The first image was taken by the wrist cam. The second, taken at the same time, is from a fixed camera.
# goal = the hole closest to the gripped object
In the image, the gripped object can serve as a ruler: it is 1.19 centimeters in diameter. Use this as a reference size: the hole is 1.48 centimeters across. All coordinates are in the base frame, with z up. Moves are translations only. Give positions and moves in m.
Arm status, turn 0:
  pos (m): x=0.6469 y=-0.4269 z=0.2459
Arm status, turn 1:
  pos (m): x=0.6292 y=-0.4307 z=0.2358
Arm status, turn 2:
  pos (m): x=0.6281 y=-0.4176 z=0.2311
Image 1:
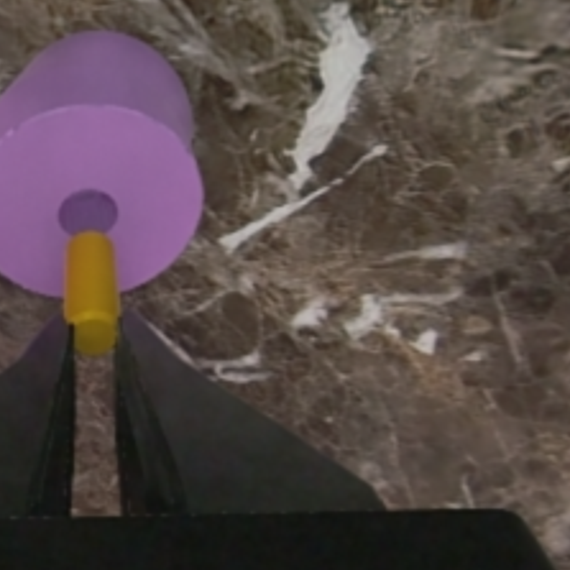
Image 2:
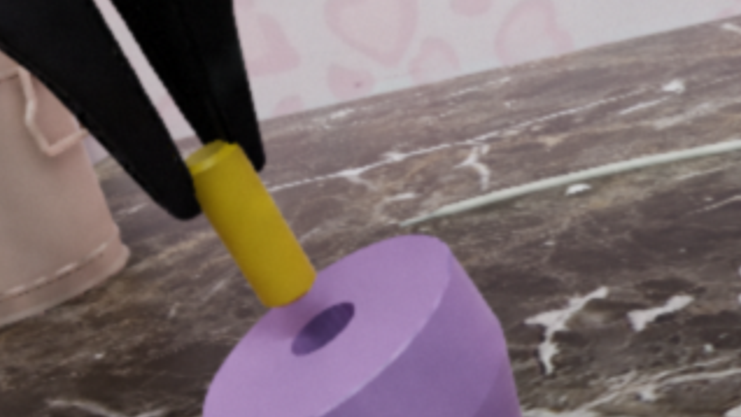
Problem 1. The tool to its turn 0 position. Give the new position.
x=0.6469 y=-0.4269 z=0.2459
